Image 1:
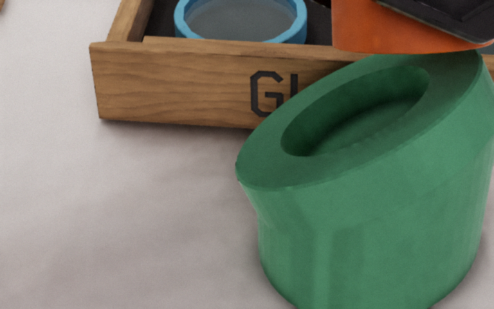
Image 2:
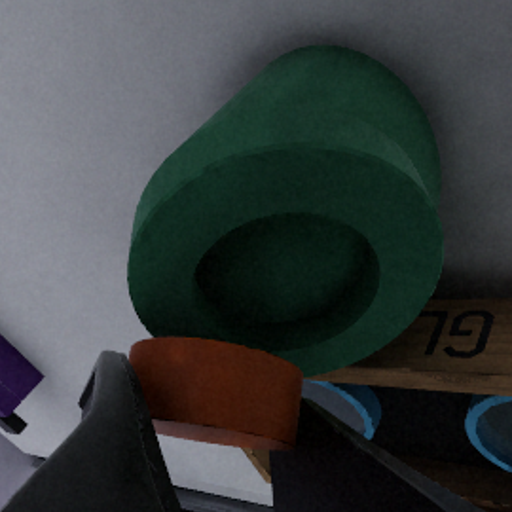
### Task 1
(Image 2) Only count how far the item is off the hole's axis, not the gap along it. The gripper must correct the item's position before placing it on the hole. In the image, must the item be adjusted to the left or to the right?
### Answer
To the right

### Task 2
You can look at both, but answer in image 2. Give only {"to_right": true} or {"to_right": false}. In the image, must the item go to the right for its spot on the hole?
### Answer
{"to_right": true}

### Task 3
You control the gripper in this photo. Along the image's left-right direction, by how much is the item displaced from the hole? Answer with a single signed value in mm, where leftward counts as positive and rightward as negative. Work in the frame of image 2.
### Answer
+15.2 mm

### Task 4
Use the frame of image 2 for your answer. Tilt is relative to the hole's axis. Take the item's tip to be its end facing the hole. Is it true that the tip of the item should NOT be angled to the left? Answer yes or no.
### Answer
no

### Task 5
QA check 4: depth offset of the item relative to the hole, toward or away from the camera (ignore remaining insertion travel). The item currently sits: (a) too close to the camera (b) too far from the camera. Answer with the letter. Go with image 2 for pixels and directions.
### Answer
b

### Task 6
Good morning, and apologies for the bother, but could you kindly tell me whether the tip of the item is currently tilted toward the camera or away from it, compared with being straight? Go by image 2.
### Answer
Toward
